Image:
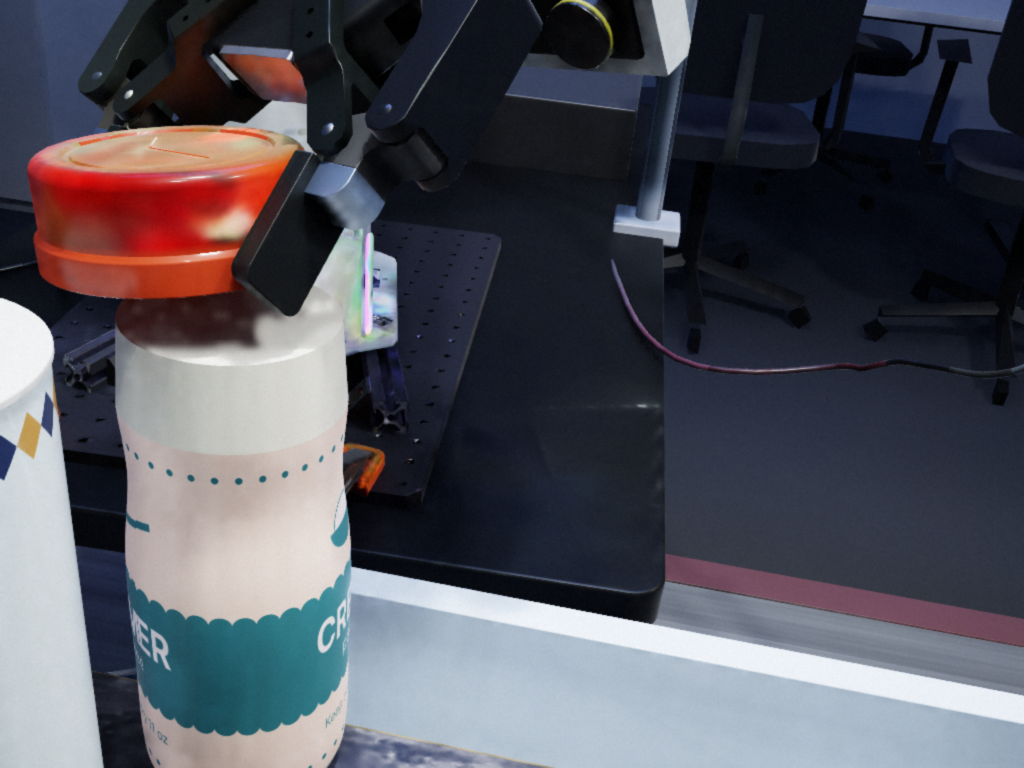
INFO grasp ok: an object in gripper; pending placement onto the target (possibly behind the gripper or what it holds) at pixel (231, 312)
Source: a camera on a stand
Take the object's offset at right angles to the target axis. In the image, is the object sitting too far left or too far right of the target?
Left
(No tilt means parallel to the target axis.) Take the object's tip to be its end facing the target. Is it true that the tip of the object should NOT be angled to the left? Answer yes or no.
no
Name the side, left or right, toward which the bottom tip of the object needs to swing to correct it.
left
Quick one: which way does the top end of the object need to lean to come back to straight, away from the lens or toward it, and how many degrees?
Toward the lens, 7°
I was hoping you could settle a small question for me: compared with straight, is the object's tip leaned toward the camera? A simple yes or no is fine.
Yes
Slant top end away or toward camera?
toward
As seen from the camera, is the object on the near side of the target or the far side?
far
